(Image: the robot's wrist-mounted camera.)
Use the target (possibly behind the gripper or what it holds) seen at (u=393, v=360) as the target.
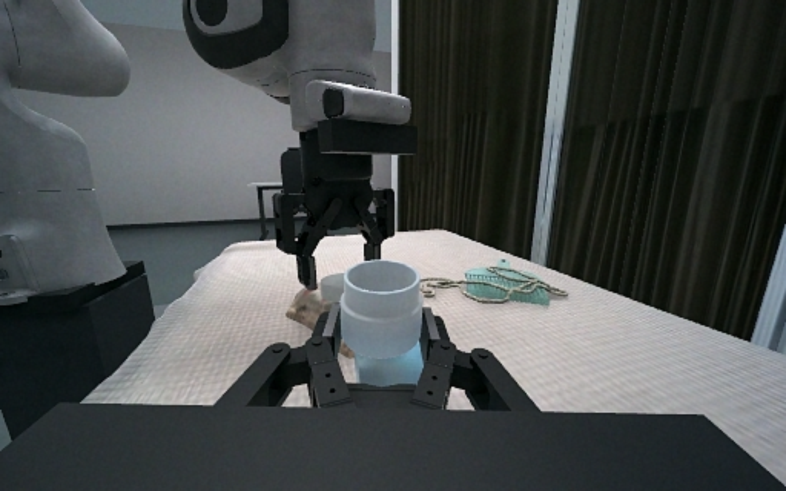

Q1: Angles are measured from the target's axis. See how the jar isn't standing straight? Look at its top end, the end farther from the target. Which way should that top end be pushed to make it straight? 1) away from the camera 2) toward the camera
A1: 1
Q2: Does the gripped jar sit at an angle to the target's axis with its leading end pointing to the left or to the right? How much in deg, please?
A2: 1.8° left
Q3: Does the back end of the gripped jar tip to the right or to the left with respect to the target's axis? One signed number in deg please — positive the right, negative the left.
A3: 1.8
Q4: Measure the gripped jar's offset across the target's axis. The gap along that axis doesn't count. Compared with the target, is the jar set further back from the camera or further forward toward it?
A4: Further forward
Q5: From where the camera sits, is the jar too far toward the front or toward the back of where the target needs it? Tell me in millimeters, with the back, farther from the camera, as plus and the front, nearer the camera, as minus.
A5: -12.5 mm
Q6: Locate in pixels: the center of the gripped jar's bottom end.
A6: [381, 332]
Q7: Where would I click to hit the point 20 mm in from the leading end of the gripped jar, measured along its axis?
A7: [381, 305]
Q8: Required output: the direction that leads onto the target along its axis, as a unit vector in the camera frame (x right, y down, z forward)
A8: [0.01, 0.97, 0.23]
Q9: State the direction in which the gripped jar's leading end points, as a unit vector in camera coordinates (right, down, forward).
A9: [-0.03, 0.93, 0.36]
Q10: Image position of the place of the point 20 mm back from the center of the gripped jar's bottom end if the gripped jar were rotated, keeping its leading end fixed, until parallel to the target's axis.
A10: [380, 303]
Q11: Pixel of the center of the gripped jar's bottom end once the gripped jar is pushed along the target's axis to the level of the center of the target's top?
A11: [381, 371]
